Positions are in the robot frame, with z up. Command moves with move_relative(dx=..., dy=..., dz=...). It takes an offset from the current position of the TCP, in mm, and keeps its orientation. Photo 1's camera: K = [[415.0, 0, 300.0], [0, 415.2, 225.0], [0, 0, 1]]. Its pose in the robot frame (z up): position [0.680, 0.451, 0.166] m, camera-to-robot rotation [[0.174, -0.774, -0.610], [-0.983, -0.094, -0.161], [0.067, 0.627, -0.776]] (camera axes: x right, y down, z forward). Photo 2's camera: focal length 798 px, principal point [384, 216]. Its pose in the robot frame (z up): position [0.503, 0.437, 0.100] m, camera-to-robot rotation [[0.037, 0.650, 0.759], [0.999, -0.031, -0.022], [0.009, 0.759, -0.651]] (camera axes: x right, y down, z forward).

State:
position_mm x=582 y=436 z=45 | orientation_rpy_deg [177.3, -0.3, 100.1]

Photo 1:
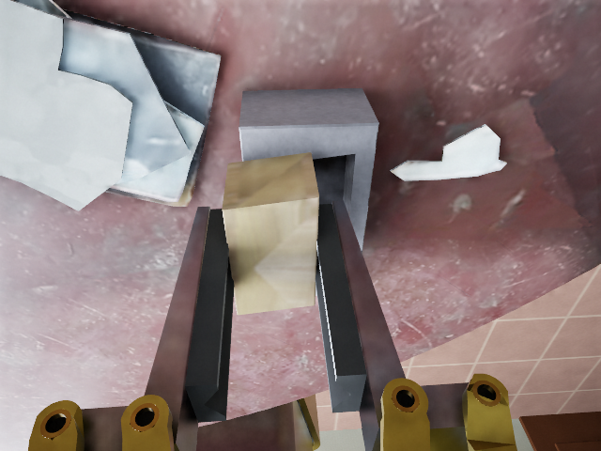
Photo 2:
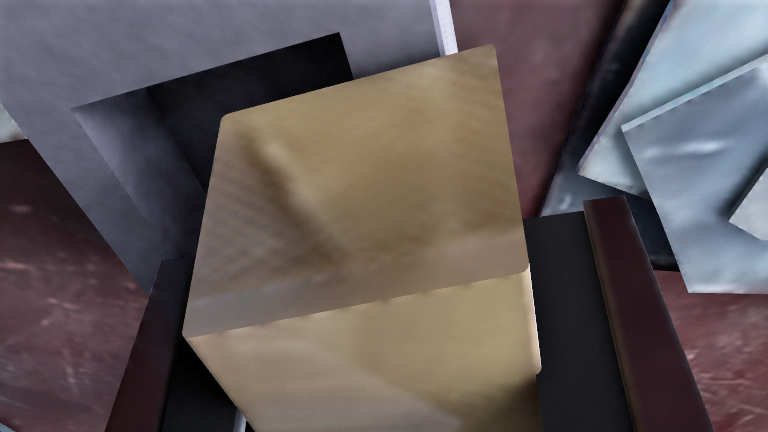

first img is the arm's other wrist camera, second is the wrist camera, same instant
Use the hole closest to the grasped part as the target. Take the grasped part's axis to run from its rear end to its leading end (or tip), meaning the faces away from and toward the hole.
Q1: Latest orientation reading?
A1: [177.3, -0.3, 100.1]

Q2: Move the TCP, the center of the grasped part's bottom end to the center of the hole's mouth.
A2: move_relative(dx=0, dy=-16, dz=-1)
